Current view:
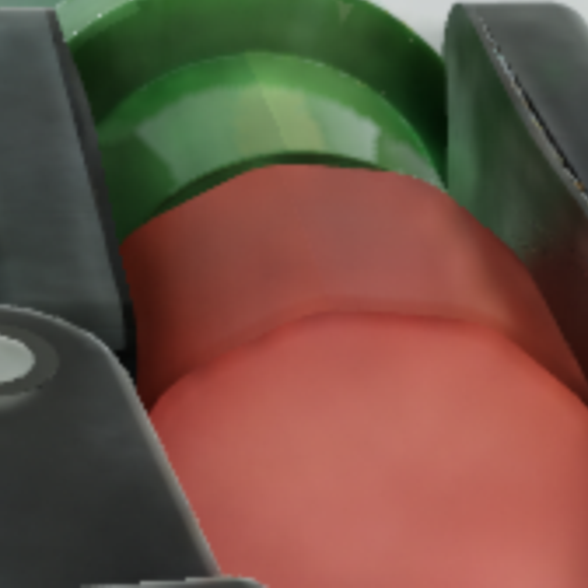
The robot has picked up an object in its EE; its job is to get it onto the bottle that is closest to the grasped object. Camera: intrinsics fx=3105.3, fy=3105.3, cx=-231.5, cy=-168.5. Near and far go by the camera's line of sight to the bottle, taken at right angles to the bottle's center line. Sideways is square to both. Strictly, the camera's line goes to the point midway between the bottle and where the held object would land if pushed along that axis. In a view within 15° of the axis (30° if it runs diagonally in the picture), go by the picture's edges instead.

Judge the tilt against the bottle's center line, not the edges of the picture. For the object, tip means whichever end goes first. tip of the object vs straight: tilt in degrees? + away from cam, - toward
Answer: -3°
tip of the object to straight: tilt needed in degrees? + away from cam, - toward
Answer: +3°
